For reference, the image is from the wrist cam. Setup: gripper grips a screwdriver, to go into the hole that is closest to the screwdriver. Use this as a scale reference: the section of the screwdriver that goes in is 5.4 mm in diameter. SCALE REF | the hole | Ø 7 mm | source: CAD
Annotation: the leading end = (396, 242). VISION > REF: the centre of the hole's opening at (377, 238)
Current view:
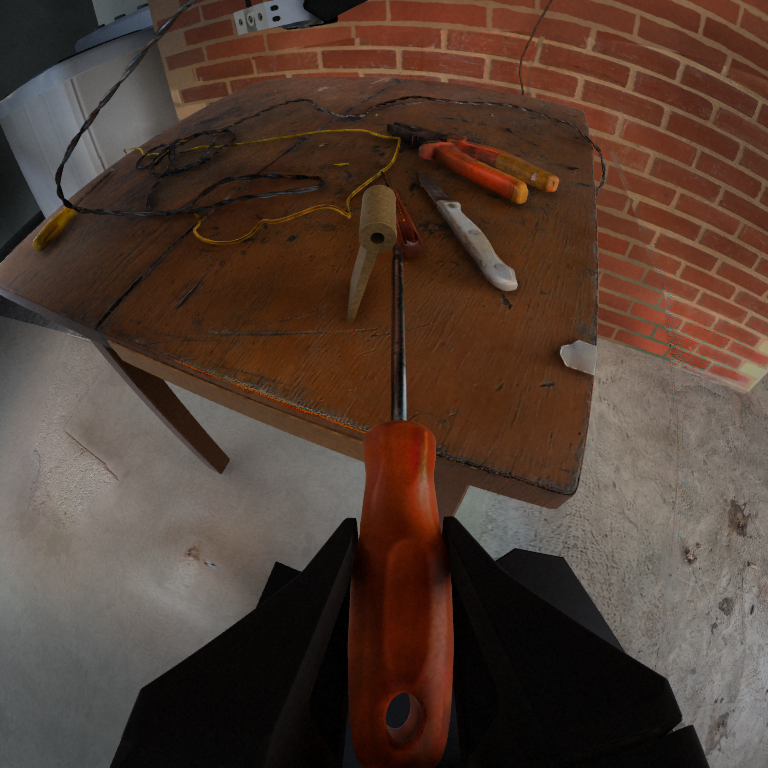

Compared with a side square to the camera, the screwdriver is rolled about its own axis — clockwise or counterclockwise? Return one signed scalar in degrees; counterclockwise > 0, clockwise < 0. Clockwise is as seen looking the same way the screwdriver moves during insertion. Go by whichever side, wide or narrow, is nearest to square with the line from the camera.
-23
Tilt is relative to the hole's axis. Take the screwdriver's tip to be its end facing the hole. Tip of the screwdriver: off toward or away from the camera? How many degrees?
Away, 4°
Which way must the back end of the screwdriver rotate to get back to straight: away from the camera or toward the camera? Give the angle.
Away from the camera, 4°
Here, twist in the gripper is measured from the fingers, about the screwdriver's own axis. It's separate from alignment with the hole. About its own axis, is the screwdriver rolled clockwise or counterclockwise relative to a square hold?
Clockwise
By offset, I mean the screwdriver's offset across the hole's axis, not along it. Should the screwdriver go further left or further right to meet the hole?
left
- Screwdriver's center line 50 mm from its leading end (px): (398, 309)
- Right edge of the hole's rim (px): (384, 238)
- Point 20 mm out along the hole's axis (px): (376, 263)
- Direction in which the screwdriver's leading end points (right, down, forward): [0.01, -0.79, 0.61]
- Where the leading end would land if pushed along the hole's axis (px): (396, 238)
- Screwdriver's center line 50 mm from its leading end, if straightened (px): (397, 315)
